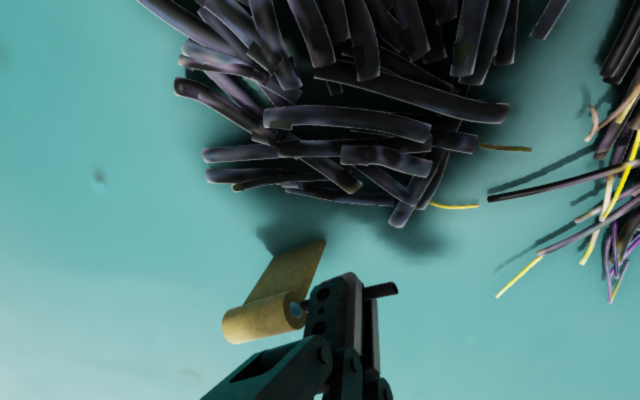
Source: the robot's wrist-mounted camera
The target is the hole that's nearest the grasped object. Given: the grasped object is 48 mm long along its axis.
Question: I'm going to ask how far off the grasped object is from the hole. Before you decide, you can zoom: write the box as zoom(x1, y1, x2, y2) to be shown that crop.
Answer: zoom(240, 260, 340, 360)
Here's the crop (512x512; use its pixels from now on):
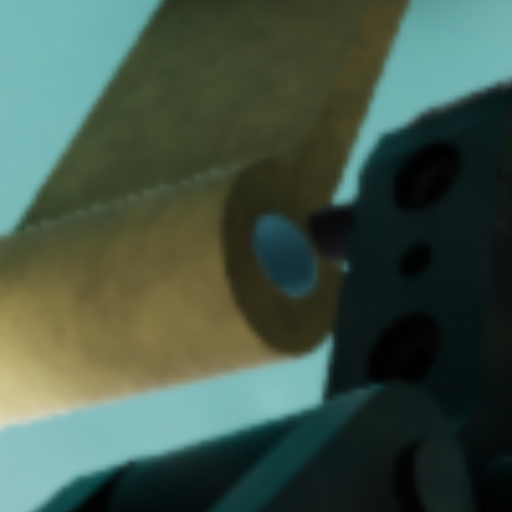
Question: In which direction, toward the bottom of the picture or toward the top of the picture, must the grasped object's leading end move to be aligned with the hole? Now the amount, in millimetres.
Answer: 0.6 mm down
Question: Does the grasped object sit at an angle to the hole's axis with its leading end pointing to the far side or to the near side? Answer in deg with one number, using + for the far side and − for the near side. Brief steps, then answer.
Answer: If it were straight, the grasped object would be seen about 54° from end-on
It's seen about 52° from end-on
Its rear end leans 54 - 52 = 2° to the near side, so its leading end points to the far side
Final answer: 2
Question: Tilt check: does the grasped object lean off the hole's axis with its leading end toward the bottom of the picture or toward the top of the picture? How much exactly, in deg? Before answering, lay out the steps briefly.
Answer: Leading end at [329, 236]
10 mm back along its center line: [414, 219]
If it were straight, that would be at [415, 213]
The difference has a component of 5.3 px toward the bottom of the picture
At about 11.33 px/mm, that's 5.3 / 11.33 = 0.5 mm
Its rear end leans asin(0.5 / 10) = 3° that way, so its leading end points toward the top of the picture
Final answer: 3 degrees up
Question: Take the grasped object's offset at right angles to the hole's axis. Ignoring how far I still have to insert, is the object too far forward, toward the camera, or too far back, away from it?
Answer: It's too far back.
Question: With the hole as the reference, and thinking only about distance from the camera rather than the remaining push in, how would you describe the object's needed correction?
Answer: Closer to the camera
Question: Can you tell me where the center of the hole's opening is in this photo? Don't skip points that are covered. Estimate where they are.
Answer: [285, 254]
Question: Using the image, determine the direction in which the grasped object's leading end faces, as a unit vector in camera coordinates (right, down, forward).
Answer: [-0.80, 0.31, 0.51]
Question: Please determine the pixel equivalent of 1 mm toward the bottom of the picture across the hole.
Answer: 11.1
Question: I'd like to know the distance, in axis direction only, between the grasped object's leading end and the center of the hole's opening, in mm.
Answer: 3.6
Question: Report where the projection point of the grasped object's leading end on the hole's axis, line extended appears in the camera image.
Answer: [315, 247]
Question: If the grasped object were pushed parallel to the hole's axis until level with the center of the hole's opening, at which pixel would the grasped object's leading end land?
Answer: [300, 244]
